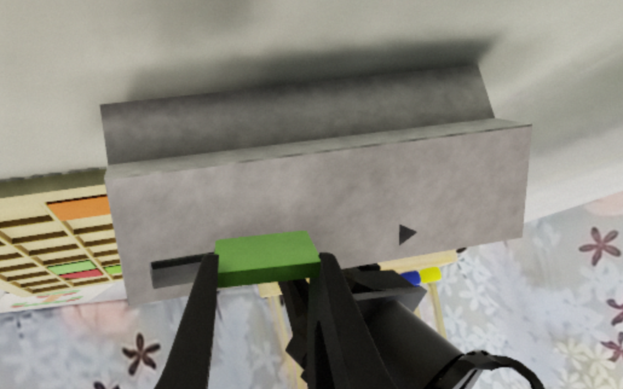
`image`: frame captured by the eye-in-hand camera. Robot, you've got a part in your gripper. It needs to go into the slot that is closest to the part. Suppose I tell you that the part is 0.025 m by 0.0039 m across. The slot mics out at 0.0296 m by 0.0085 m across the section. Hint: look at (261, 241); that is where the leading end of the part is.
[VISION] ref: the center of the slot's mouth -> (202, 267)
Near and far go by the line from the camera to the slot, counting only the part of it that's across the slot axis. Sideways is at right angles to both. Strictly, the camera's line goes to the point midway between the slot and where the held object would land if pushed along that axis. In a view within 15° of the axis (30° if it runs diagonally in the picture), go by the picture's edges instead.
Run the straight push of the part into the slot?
Not yet. Tilt the part's rear end 8° right and 5° away from the camera, pivoting on its leading end. Shift the part 1.83 cm left and 0.43 cm away from the camera. Then guide it straight in.
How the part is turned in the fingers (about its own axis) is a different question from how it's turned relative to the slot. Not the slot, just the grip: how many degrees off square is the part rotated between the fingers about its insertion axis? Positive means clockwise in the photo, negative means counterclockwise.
-10°
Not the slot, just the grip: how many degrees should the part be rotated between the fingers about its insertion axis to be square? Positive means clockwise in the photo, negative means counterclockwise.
10°
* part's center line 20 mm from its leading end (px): (267, 267)
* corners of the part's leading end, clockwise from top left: (215, 239), (306, 229), (307, 243), (216, 252)
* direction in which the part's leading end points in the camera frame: [-0.08, -0.29, 0.95]
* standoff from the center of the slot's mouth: 1.12 cm
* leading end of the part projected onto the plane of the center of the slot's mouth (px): (253, 228)
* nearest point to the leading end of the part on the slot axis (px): (206, 282)
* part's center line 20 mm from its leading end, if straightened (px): (280, 268)
